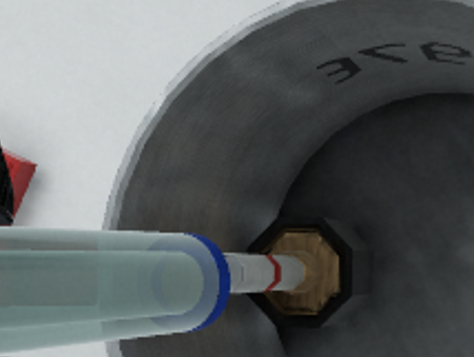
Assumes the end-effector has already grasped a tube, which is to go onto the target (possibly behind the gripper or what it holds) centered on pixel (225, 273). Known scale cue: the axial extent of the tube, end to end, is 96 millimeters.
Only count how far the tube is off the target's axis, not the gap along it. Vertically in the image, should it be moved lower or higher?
Higher

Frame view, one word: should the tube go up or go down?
up

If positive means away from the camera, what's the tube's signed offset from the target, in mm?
+6 mm

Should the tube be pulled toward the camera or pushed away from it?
pulled

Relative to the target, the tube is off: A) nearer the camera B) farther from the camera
B

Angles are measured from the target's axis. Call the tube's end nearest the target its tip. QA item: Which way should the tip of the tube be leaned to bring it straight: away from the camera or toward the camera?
The tip should be leaned 11° away from the camera.
